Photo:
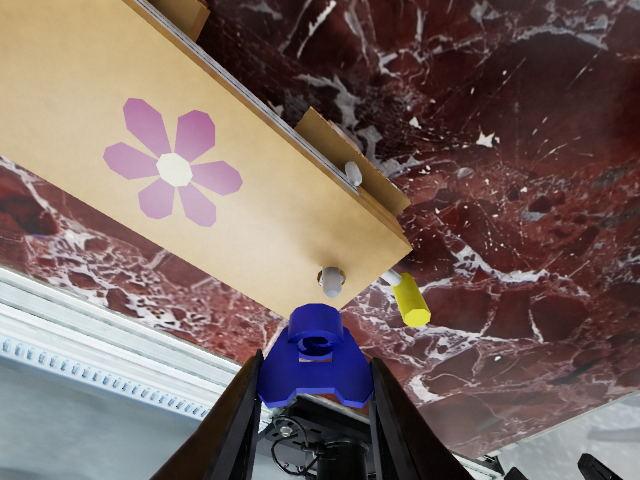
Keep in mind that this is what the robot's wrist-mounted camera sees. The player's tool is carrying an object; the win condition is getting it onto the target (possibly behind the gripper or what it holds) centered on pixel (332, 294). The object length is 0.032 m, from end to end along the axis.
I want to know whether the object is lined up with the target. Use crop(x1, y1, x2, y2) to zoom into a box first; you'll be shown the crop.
crop(230, 260, 390, 420)
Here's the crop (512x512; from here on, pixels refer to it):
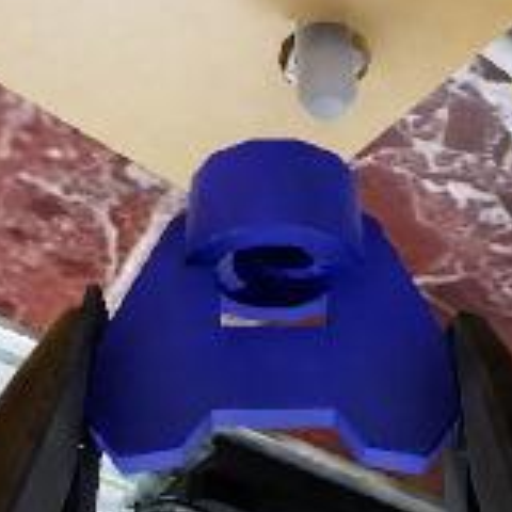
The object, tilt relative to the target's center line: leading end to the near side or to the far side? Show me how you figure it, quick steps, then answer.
If it were straight, the object would be seen about 47° from end-on
It's seen about 56° from end-on
Its rear end leans 56 - 47 = 9° to the far side, so its leading end points to the near side
Answer: near side
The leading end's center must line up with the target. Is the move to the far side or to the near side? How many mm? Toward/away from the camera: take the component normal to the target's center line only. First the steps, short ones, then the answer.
Leading end at [274, 187], target at [327, 108]
Gap along the axis ≈ 15.3 mm
Pushed straight on, it lands at [275, 106]
Its miss has a component of 3.9 px to the near side
Scale that way ≈ 5.28 px/mm
Offset = 3.9 / 5.28 = 0.7 mm
Answer: far side, 0.7 mm
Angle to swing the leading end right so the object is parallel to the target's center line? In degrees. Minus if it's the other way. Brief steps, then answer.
Leading end at [274, 187]
30 mm back along its center line: [273, 445]
If it were straight, that would be at [271, 423]
The difference has a component of 0.2 px right
At about 10.13 px/mm, that's 0.2 / 10.13 = 0.0 mm
Its rear end leans asin(0.0 / 30) = 0° that way
Answer: 0
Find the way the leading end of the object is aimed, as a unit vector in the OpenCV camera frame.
[-0.01, -0.63, 0.78]
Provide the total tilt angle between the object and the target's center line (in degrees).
9°
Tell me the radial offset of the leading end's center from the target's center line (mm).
7.5 mm
